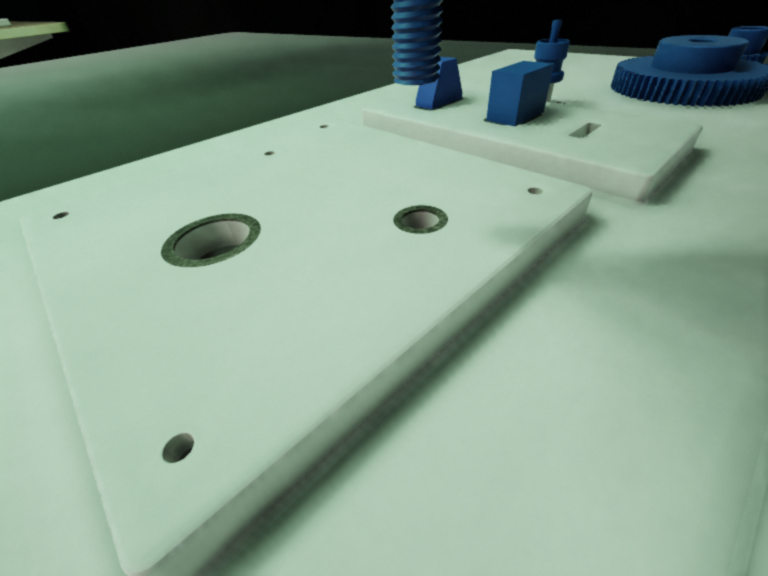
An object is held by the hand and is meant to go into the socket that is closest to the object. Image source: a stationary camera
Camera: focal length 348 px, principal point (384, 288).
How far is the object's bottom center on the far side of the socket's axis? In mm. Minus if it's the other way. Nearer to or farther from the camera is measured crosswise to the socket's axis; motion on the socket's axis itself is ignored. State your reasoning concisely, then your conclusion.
Bottom at (416, 79), socket at (420, 218)
Gap along the axis ≈ 29.1 mm
Pushed straight in, it lands at (416, 223)
Its miss has a component of 5.1 px nearer to the camera
Scale that way ≈ 2.25 px/mm
Offset = 5.1 / 2.25 = 2.3 mm
Answer: -2.3
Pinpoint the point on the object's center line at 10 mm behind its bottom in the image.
(416, 6)
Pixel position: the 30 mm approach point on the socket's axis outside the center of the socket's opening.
(421, 70)
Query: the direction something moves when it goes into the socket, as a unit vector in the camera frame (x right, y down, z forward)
[0.07, 0.74, 0.66]
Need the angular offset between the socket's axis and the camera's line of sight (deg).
59 degrees
